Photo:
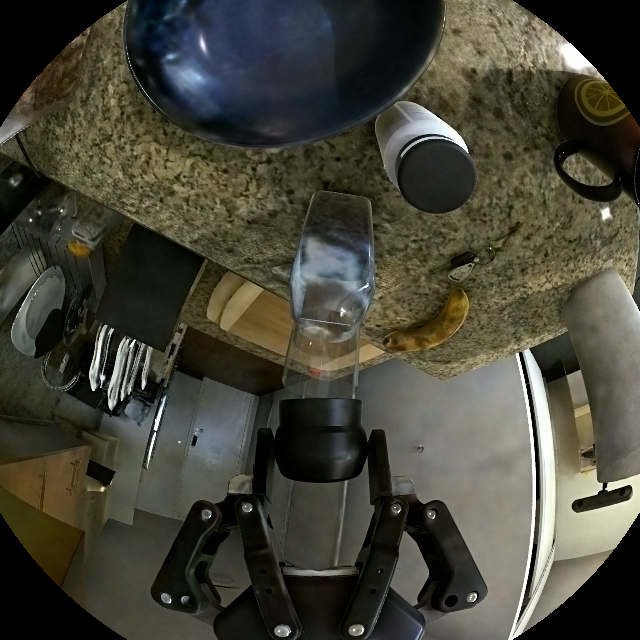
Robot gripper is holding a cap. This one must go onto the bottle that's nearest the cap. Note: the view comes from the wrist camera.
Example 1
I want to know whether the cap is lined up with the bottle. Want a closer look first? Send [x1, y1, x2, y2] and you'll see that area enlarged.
[270, 350, 440, 520]
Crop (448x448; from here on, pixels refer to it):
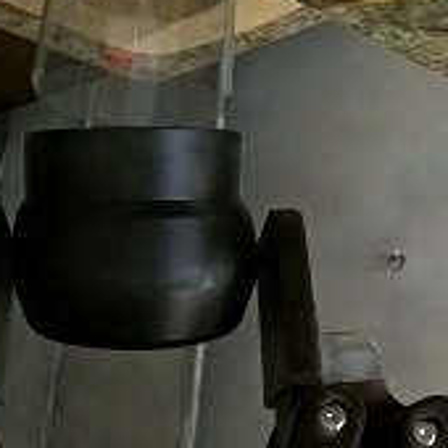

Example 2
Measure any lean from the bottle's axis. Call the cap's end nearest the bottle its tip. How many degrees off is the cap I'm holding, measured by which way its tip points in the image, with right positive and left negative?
-7°

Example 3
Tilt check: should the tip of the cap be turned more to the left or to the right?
right

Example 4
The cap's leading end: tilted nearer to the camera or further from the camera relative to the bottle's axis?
Nearer

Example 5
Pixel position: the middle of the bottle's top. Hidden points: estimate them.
(129, 102)

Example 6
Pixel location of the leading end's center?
(133, 137)

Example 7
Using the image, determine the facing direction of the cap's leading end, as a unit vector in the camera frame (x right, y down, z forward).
[0.00, -0.92, 0.39]

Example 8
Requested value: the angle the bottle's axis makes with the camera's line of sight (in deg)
72°

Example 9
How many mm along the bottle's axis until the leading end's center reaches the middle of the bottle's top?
7.7 mm

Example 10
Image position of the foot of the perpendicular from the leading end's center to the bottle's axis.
(125, 135)

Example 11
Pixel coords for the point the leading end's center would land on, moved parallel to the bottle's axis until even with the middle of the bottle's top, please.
(137, 103)
